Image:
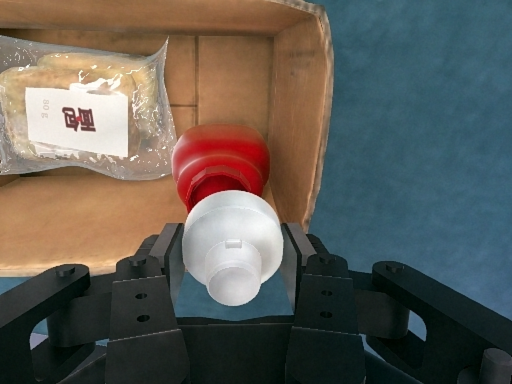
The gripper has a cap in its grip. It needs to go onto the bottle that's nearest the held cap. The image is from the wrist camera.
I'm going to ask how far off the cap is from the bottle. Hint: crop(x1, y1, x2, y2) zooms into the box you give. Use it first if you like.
crop(140, 130, 340, 330)
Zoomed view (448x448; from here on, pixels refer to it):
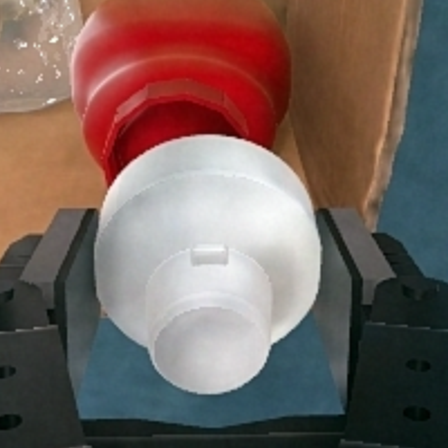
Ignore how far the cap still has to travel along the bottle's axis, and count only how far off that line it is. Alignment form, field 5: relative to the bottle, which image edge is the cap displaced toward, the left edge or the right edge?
Right edge
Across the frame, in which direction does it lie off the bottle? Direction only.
right
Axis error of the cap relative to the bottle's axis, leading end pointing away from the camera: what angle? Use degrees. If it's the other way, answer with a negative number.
-7
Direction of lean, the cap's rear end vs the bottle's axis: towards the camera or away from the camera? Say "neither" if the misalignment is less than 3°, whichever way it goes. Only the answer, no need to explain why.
away
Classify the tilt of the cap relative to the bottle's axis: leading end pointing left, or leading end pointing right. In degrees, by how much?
0°
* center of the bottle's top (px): x=178, y=166
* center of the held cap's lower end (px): x=207, y=229
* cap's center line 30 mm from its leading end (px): x=209, y=329
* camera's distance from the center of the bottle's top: 19.6 cm
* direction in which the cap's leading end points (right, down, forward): [-0.06, -0.45, 0.89]
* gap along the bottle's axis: 34.7 mm
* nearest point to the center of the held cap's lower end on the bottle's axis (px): x=176, y=232
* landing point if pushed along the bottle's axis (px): x=205, y=164
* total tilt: 7°
